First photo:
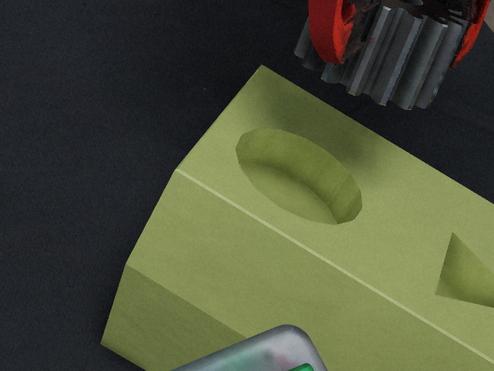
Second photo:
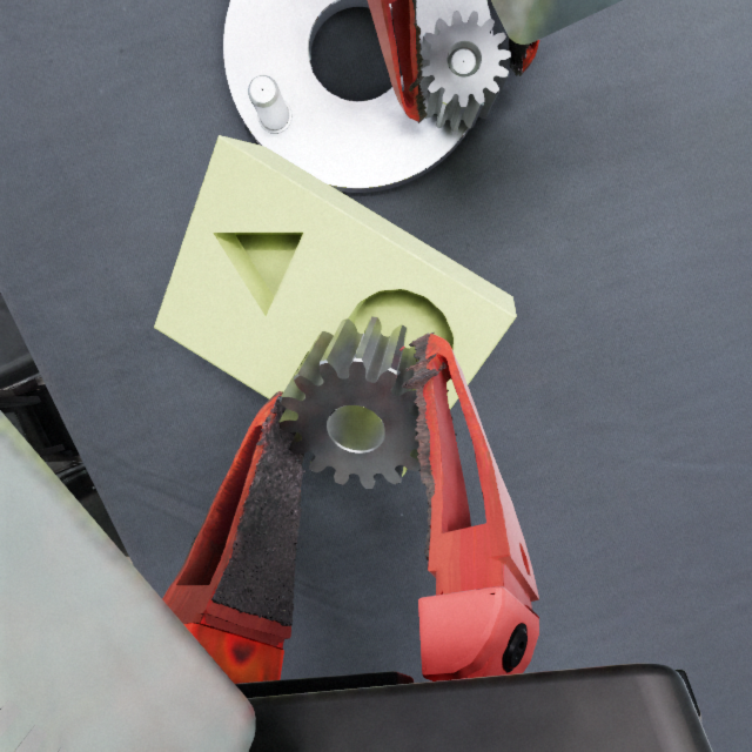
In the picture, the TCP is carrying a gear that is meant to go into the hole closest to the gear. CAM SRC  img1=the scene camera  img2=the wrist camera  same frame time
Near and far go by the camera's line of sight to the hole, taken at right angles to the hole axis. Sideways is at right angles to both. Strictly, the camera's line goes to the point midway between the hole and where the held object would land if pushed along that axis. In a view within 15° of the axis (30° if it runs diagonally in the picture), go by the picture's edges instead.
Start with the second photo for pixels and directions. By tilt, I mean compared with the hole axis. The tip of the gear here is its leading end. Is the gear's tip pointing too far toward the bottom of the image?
No
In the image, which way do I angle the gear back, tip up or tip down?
Tip down
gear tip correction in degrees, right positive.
4
